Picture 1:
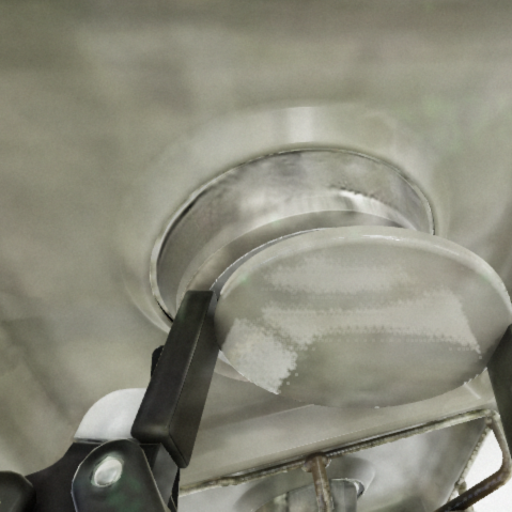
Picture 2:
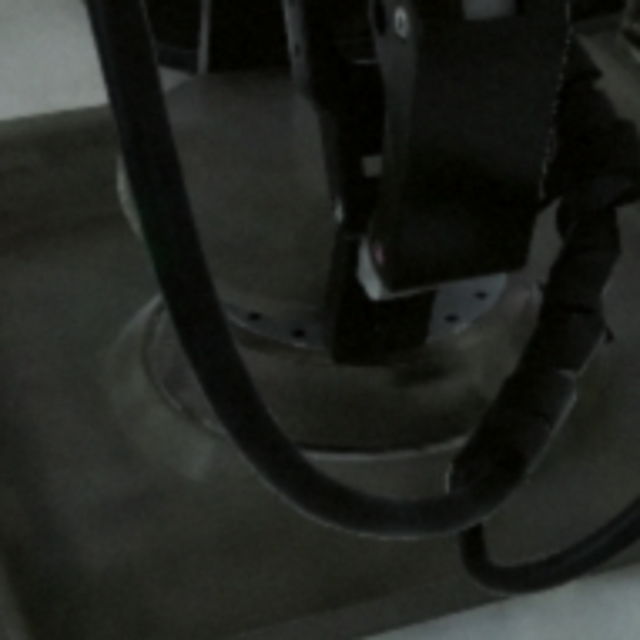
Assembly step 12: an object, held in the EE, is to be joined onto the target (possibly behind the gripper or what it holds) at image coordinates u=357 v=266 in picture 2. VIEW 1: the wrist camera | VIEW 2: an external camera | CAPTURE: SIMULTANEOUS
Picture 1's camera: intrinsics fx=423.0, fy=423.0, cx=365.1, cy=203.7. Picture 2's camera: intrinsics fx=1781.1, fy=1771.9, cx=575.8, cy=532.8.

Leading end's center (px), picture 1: (363, 328)
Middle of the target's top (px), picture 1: (315, 311)
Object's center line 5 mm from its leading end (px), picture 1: (364, 344)
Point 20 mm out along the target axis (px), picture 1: (329, 367)
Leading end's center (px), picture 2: (306, 192)
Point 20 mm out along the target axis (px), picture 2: (355, 187)
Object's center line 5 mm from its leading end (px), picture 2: (309, 175)
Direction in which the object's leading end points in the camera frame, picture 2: [-0.21, 0.61, 0.76]
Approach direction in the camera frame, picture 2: [-0.05, 0.78, 0.63]
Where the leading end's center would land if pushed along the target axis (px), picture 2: (309, 249)
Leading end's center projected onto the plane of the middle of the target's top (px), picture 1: (350, 290)
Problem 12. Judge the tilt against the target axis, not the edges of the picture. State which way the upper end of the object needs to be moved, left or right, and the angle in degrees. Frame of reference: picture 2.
Left, 8 degrees
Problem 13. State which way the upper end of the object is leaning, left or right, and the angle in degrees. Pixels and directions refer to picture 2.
Right, 8 degrees
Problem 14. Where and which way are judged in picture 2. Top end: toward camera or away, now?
toward
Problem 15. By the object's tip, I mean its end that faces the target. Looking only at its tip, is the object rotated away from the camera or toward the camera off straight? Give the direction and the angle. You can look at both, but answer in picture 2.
Away from the camera, 13°
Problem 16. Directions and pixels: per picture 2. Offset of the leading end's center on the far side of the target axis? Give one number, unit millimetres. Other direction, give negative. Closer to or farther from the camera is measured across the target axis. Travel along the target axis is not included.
8
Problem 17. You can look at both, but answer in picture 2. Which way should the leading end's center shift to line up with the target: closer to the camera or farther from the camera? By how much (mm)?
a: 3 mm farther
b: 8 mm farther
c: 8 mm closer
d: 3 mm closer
c
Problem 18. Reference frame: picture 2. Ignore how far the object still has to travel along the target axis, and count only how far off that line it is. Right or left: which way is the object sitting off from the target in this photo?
left
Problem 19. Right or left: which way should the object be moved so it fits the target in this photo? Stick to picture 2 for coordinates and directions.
right
